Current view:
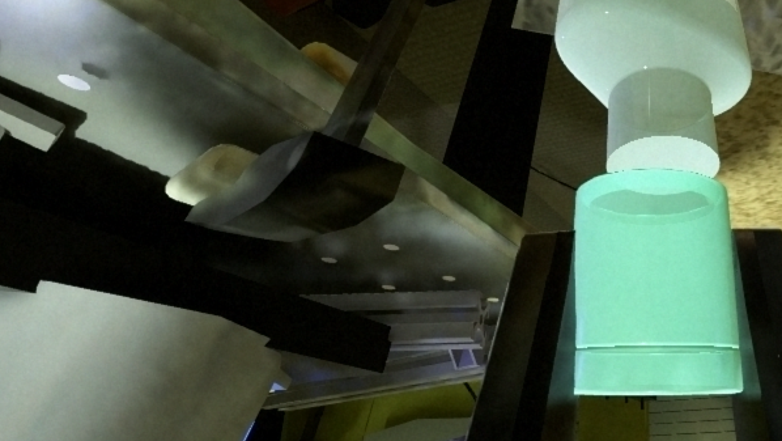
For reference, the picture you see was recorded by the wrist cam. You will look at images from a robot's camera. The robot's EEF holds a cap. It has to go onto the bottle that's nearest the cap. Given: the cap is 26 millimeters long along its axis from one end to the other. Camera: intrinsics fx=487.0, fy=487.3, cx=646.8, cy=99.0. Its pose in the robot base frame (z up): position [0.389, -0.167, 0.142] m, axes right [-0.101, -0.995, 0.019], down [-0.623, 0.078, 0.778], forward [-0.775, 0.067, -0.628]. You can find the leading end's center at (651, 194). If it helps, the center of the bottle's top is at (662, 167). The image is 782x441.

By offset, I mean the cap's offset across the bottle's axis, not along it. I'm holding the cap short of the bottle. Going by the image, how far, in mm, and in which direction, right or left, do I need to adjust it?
1.9 mm, right
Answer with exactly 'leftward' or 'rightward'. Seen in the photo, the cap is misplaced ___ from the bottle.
leftward
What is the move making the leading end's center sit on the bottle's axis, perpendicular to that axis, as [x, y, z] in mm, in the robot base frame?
[0.2, -1.9, 0.0]
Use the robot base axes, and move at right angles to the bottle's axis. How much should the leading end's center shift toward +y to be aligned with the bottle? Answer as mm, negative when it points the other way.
-1.9
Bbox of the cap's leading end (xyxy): [576, 167, 727, 215]
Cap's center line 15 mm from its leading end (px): (653, 302)
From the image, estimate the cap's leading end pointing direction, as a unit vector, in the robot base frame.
[0.17, -0.03, -0.99]
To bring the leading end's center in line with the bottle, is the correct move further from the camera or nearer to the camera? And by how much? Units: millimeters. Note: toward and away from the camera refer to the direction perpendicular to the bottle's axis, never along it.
Nearer, 0.3 mm
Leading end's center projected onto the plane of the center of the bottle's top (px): (650, 169)
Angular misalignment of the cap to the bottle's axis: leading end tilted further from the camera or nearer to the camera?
Nearer
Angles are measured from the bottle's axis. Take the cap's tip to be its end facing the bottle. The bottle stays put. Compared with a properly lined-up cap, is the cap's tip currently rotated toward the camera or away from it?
The tip is rotated 10° toward the camera.
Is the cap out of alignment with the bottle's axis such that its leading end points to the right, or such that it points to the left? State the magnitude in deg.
Right, 1°
